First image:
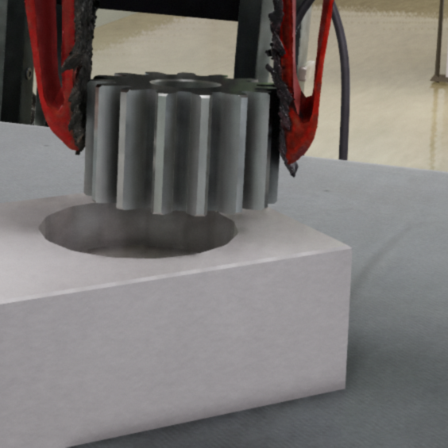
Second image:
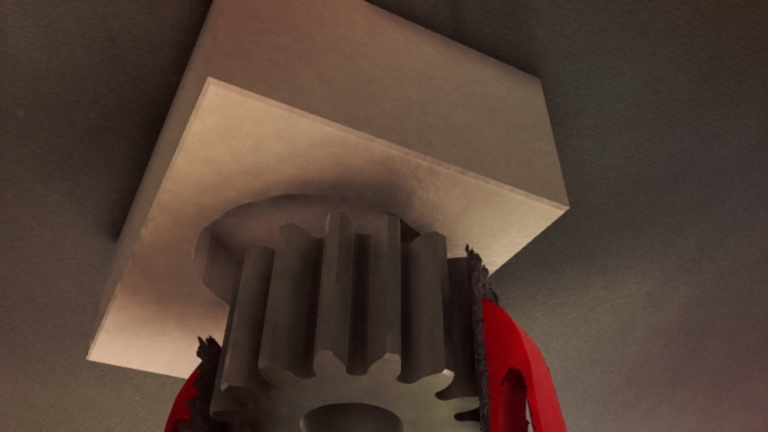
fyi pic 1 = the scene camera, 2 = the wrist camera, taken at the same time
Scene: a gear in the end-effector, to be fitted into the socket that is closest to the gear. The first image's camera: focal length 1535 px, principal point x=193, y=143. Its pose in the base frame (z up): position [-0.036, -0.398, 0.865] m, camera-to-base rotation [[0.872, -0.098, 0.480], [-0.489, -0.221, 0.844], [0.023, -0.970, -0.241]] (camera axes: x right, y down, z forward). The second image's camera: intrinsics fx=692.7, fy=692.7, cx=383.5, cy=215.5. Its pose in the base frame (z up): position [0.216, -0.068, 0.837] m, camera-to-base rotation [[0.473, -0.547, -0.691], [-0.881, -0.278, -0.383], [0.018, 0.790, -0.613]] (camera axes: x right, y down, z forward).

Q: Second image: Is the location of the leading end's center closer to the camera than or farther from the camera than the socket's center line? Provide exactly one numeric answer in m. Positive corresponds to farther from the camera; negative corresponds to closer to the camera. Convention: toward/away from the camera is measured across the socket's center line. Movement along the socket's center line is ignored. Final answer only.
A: -0.004
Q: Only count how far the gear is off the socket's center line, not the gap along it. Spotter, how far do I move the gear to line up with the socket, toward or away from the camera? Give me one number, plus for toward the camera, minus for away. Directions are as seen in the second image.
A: -4 mm
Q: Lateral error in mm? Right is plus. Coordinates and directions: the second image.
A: 8 mm
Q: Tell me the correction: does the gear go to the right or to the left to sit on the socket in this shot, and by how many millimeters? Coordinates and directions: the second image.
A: To the left, 8 millimeters
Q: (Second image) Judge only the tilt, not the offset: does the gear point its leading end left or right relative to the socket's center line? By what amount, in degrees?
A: 2° right
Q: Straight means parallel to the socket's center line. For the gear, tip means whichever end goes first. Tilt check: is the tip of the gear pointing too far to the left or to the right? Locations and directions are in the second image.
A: right
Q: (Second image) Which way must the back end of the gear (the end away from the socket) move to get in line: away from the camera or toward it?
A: Away from the camera
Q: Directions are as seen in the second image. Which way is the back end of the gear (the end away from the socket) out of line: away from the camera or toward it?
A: Toward it
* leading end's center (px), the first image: x=180, y=196
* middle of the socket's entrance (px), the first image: x=138, y=227
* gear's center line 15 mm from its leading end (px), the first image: x=183, y=129
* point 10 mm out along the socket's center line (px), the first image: x=139, y=184
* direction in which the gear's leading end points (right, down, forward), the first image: [-0.04, 0.99, 0.15]
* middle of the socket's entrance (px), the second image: x=314, y=268
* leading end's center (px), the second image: x=358, y=292
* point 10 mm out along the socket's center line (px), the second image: x=311, y=315
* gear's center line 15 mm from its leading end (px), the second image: x=354, y=368
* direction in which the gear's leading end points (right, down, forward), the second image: [0.01, -0.73, 0.68]
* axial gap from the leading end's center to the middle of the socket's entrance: 0.008 m
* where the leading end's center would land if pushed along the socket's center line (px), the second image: x=358, y=256
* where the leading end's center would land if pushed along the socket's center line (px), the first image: x=179, y=230
